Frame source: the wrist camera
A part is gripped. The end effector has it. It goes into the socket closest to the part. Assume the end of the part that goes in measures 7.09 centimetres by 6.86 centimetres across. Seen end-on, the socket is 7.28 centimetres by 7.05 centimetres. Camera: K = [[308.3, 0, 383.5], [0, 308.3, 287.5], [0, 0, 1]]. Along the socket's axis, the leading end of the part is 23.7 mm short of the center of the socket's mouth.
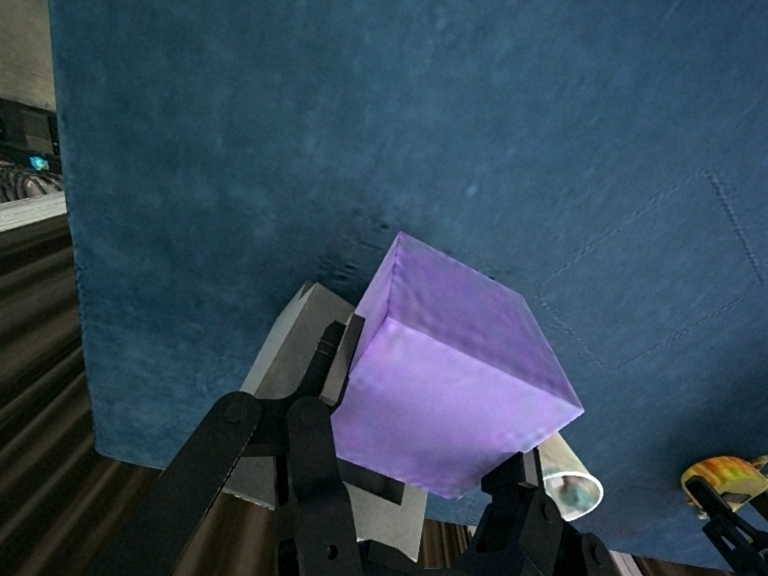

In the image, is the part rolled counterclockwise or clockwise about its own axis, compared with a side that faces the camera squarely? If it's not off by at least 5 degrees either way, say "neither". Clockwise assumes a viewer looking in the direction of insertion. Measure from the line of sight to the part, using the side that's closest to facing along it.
counterclockwise
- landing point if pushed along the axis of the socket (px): (365, 411)
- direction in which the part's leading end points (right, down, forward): [-0.45, 0.74, 0.50]
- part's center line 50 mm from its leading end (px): (443, 341)
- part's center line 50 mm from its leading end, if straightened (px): (464, 388)
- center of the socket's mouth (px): (366, 411)
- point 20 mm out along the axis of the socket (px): (386, 406)
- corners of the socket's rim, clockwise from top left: (335, 328), (424, 383), (400, 506), (279, 453)
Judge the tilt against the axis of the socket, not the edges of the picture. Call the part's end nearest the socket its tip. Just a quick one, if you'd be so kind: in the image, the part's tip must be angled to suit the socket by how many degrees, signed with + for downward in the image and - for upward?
-24.0°
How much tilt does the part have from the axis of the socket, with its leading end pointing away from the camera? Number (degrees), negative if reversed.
-0.8
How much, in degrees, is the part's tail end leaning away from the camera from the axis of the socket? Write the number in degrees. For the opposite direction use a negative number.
0.8
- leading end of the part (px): (389, 405)
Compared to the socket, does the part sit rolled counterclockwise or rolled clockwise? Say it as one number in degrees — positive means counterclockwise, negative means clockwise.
-1.4
